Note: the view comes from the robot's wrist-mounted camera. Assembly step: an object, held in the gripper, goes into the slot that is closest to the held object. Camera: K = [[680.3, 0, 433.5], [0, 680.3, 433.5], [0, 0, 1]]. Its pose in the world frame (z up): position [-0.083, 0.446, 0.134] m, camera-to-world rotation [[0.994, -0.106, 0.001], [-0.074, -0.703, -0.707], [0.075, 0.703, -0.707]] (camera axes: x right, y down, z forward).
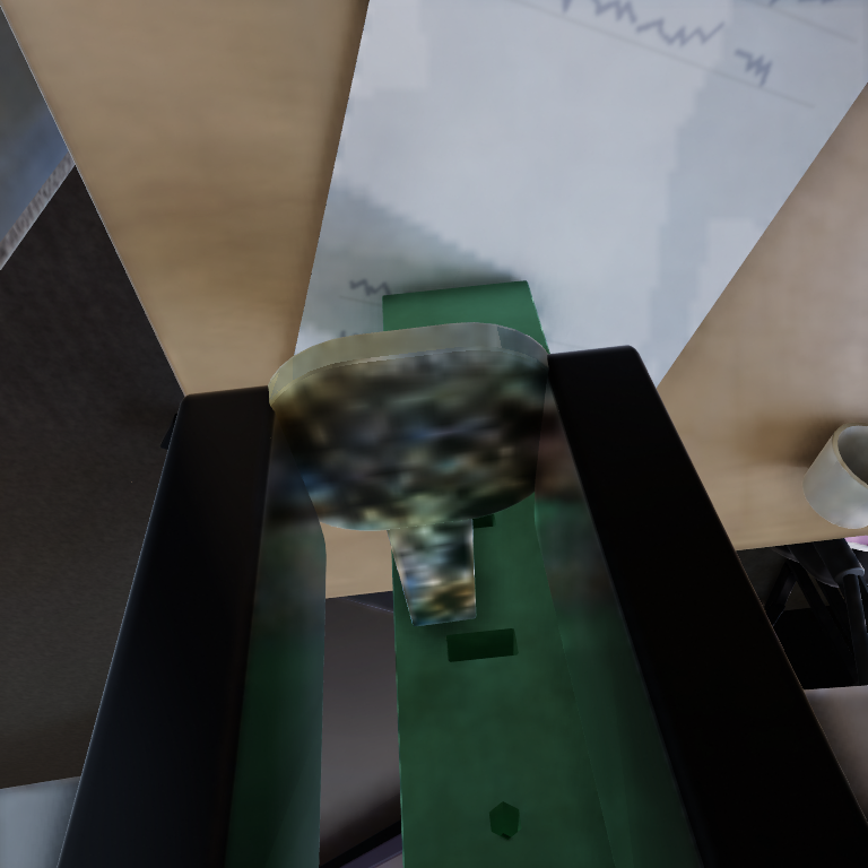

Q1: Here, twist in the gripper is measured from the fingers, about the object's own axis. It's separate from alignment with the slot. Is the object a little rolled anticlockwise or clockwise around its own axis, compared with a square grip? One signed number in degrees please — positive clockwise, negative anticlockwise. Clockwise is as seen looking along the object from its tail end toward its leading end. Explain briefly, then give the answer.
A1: Across its leading end, its midline runs from (411, 615) to (474, 607)
Square in the fingers, that would run from (411, 615) to (475, 608)
So it's rolled about 1° anticlockwise
=> -1
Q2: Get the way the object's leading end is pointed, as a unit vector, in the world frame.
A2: [0.00, -0.98, -0.19]
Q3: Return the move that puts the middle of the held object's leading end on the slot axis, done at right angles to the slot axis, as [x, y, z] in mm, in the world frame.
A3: [4.6, 0.0, 3.4]
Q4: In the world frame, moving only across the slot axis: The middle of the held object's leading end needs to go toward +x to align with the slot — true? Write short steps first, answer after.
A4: Move to the right ≈ 4.7 mm, along [1.00, 0.00, 0.02]
Move away from the viewer ≈ -3.2 mm, along [0.02, 0.00, -1.00]
x: 4.7 × 1.0 + -3.2 × 0.02 = 4.6 mm
=> Yes
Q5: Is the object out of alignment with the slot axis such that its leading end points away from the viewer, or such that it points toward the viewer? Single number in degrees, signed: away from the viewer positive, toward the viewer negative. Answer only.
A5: +11
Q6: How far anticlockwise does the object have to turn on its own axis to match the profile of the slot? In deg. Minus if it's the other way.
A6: -2
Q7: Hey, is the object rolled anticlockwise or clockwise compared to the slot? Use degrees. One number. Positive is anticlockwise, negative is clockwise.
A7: +2
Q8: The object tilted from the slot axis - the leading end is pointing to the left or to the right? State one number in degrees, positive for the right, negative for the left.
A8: 0
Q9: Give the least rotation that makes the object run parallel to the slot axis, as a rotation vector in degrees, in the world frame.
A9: [-11, 0, 0]
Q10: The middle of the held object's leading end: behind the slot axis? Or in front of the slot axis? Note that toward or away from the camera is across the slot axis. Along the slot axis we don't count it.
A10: Behind
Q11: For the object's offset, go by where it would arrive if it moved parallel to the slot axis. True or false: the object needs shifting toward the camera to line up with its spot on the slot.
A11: True
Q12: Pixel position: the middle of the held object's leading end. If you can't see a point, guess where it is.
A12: (443, 611)
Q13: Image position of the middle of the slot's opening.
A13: (481, 644)
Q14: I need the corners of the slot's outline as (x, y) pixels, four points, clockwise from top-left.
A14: (445, 635), (514, 628), (518, 654), (448, 662)
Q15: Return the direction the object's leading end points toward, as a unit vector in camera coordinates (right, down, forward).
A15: [0.06, 0.56, 0.83]
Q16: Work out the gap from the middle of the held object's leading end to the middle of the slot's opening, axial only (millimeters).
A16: 3.8
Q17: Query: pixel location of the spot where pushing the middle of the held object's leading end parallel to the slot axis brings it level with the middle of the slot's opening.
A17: (445, 625)
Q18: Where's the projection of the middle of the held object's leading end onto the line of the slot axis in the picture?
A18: (480, 630)
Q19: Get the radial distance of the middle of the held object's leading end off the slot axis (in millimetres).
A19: 5.7
